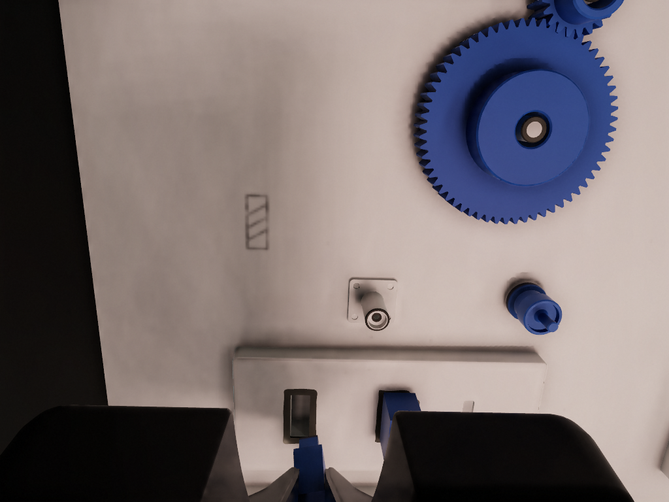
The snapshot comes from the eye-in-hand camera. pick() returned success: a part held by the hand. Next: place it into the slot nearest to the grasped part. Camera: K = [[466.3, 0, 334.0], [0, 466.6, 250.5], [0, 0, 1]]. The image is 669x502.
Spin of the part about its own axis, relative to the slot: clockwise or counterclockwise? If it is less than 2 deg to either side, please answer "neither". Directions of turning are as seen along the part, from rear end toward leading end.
Counterclockwise

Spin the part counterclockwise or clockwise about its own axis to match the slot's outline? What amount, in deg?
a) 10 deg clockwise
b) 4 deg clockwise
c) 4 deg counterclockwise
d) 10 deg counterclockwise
a

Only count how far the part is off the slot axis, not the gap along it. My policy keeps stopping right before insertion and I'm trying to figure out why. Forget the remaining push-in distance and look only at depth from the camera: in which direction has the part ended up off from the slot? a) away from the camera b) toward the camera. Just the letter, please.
a

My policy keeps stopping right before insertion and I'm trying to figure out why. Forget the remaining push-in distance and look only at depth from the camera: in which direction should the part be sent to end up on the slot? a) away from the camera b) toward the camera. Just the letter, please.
b

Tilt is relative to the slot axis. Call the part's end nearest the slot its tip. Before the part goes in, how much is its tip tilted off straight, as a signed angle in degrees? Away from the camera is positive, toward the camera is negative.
+13°

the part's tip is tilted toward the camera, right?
no

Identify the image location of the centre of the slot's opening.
[299, 416]

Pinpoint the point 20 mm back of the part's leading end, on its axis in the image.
[312, 495]

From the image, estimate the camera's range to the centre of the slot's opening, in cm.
18.9 cm

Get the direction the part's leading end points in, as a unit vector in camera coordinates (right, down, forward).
[-0.04, -0.09, 1.00]

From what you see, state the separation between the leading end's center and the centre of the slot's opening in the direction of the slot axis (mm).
15.3 mm

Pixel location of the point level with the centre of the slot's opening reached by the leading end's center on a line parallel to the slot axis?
[312, 431]
